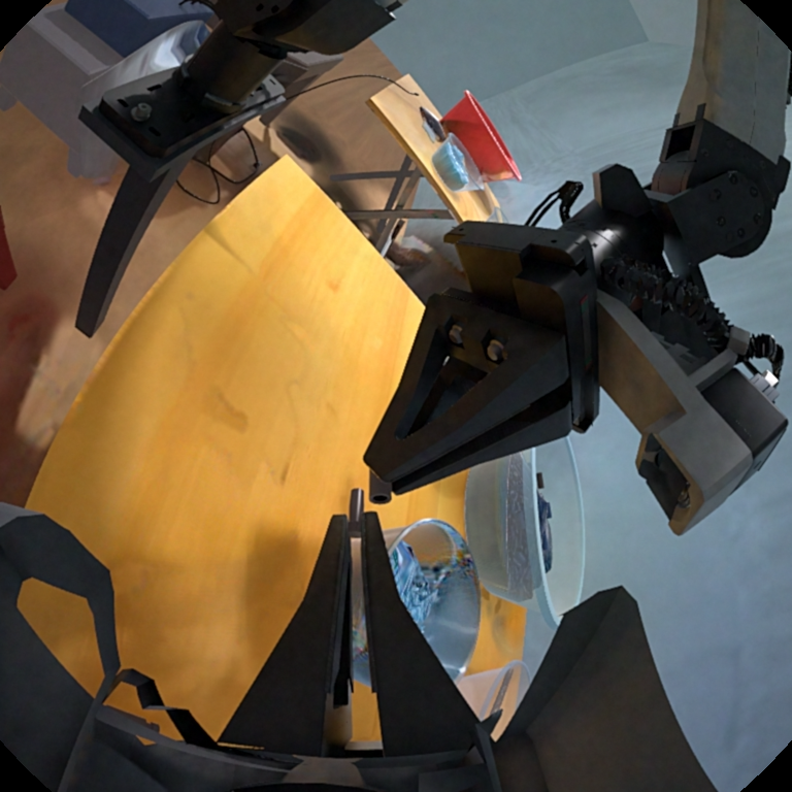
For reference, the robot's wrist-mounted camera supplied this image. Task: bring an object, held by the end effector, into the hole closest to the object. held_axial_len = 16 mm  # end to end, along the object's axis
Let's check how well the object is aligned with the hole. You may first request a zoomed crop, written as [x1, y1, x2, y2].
[300, 430, 430, 560]
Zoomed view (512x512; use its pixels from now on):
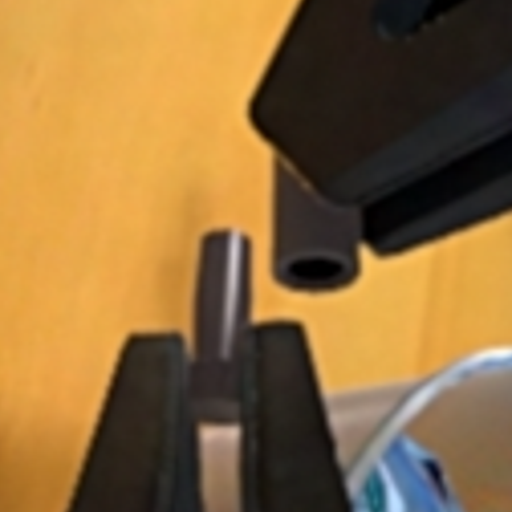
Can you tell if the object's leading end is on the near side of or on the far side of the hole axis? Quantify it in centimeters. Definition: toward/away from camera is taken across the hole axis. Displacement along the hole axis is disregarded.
1.06 cm to the near side
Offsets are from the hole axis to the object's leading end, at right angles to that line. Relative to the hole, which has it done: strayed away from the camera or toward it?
toward
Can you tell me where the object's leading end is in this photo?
(226, 240)
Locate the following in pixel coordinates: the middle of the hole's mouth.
(316, 272)
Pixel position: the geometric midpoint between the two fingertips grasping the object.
(218, 356)
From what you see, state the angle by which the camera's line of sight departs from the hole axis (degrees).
60.0
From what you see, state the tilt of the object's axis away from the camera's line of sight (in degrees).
62.9
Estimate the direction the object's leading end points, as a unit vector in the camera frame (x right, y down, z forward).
[-0.01, -0.74, 0.67]
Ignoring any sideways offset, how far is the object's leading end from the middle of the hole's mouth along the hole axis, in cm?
0.32 cm
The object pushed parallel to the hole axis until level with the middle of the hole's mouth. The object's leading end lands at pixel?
(227, 209)
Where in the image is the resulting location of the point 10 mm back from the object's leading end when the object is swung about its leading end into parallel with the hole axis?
(220, 343)
